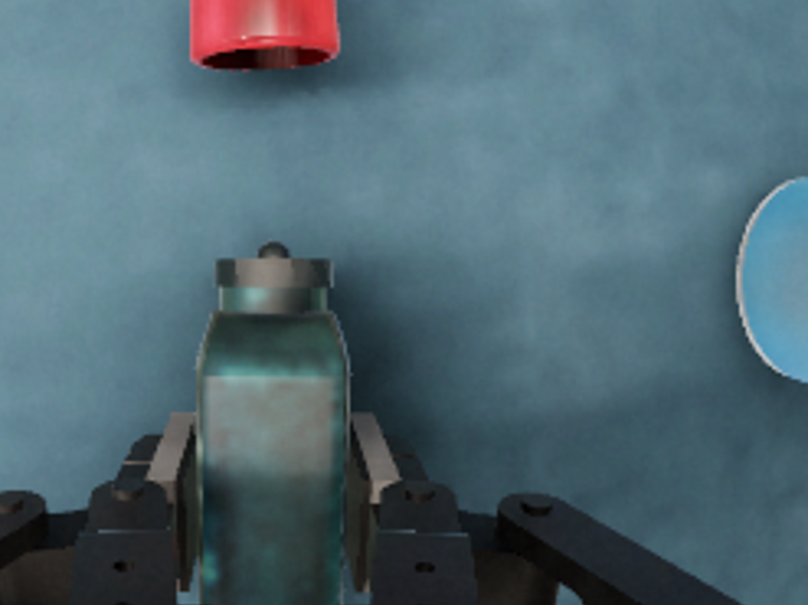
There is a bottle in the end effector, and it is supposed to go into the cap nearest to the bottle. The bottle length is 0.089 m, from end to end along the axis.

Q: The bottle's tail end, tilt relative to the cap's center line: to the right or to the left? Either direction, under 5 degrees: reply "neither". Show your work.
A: Leading end at [273, 240]
50 mm back along its center line: [272, 488]
If it were straight, that would be at [285, 479]
The difference has a component of 13.1 px to the left
At about 4.81 px/mm, that's 13.1 / 4.81 = 2.7 mm
Its tail end leans asin(2.7 / 50) = 3° that way, so its leading end points to the right
Answer: neither
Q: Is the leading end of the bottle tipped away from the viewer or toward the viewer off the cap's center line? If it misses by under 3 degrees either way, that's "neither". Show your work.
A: If it were straight, the bottle would be seen about 94° from end-on
It's seen about 87° from end-on
Its tail end leans 94 - 87 = 7° toward the viewer, so its leading end points away from the viewer
Answer: Away
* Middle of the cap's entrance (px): [265, 59]
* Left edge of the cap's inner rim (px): [200, 63]
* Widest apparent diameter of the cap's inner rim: 128 px
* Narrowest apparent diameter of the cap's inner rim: 22 px
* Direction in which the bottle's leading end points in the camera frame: [0.01, -0.99, -0.11]
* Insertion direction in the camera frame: [-0.05, -0.97, -0.23]
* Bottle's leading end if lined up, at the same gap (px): [274, 241]
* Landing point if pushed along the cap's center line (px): [264, 61]
